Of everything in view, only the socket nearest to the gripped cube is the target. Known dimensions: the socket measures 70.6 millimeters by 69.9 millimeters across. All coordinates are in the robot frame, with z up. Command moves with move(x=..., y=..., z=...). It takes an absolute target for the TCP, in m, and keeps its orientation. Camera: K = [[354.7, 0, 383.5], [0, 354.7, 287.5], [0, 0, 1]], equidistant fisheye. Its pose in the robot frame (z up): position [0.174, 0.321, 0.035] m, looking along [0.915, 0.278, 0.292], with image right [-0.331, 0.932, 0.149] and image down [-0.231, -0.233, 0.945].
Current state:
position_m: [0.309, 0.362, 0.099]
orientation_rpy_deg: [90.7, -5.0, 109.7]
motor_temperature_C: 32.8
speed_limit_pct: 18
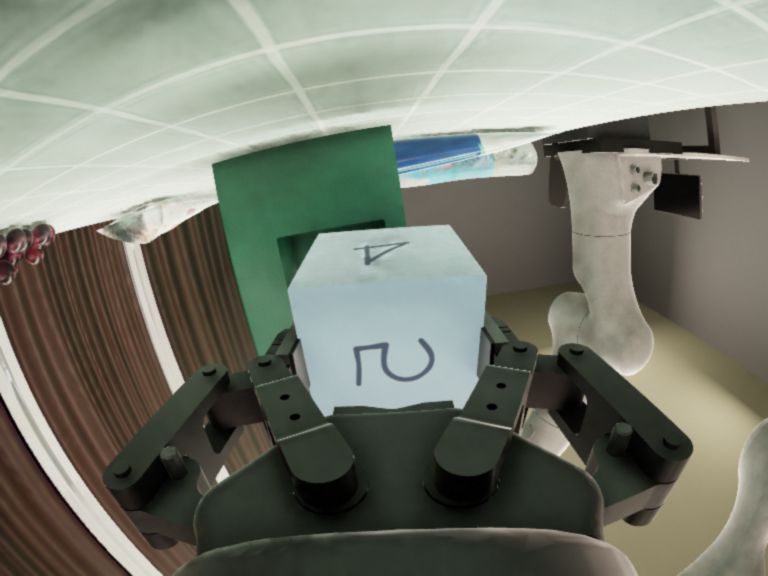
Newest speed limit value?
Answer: 18%
